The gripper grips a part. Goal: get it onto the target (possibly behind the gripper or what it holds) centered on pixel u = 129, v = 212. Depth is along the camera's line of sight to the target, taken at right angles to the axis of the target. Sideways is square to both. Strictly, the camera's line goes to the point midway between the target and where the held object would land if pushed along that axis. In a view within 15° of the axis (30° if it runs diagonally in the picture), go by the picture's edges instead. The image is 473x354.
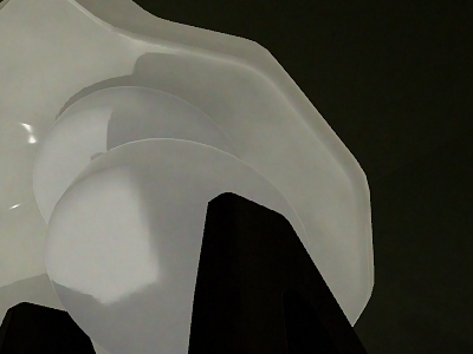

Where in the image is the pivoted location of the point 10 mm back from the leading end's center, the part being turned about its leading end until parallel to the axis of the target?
(171, 281)

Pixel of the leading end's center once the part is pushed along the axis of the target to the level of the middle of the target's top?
(215, 185)

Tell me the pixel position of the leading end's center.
(188, 244)

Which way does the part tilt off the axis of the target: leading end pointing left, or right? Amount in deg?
right, 1.3 degrees

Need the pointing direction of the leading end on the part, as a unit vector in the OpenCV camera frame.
[0.29, -0.60, 0.74]

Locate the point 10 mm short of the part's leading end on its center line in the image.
(170, 280)

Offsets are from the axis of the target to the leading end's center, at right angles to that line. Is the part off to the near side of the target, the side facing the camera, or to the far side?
near

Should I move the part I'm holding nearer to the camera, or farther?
I should move it farther.
